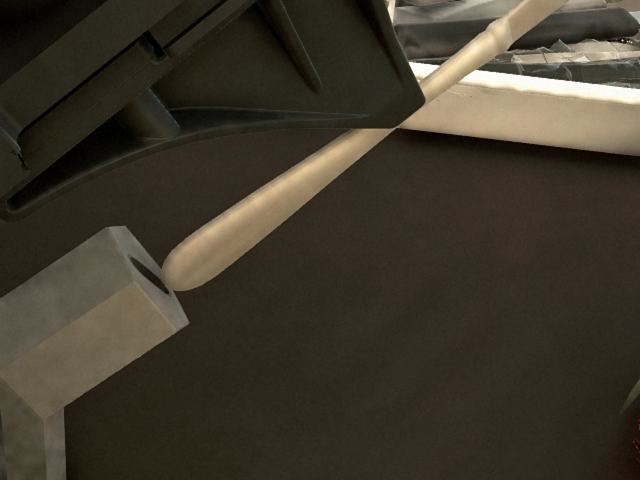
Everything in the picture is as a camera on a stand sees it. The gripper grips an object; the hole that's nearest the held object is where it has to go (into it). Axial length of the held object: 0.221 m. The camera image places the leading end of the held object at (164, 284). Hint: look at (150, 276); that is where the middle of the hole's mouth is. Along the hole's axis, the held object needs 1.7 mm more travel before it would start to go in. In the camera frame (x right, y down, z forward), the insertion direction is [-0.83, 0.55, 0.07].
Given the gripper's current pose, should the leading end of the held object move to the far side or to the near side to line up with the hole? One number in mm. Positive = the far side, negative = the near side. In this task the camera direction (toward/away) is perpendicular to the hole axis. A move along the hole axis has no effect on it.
-2
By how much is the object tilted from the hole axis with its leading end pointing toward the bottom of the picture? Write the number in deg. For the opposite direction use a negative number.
3
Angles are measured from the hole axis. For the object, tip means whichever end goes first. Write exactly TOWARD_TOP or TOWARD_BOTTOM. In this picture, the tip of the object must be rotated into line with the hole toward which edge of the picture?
TOWARD_TOP
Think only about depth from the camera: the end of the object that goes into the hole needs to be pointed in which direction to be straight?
Away from the camera
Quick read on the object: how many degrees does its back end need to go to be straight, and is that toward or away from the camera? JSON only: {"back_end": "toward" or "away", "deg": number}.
{"back_end": "toward", "deg": 8}
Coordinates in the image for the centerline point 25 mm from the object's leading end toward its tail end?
(238, 229)
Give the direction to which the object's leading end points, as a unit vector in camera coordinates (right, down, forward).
[-0.80, 0.59, -0.07]
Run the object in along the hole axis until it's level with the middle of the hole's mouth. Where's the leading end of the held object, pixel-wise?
(159, 287)
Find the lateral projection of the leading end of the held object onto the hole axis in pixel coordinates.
(155, 272)
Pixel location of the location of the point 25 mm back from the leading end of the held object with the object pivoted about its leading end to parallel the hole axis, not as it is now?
(240, 233)
